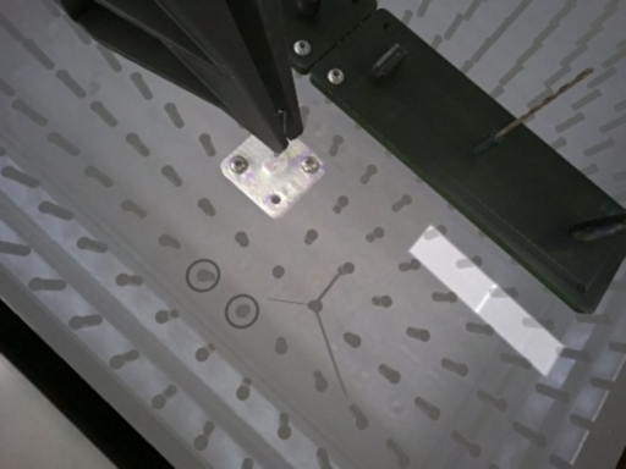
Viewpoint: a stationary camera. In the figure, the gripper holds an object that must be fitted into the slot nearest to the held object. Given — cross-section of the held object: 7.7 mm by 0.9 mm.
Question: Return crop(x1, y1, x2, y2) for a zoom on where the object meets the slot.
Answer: crop(240, 90, 370, 220)
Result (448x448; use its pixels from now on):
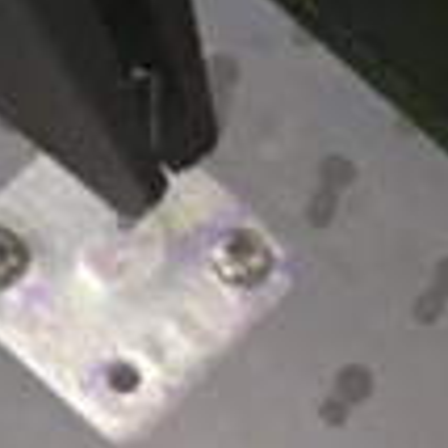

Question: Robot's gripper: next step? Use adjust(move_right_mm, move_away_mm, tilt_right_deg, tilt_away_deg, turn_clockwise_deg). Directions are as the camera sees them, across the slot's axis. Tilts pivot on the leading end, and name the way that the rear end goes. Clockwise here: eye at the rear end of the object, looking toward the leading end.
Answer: adjust(-2.6, -2.0, 0, 1, -6)

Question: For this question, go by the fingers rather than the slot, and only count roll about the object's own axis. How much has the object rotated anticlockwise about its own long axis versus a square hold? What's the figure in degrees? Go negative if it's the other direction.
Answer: -6
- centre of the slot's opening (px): (119, 240)
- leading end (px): (138, 221)
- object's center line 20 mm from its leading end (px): (138, 145)
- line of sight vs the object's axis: 26 degrees
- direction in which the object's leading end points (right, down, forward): [-0.11, 0.19, 0.98]
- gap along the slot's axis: 1.9 mm
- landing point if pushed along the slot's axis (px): (137, 228)
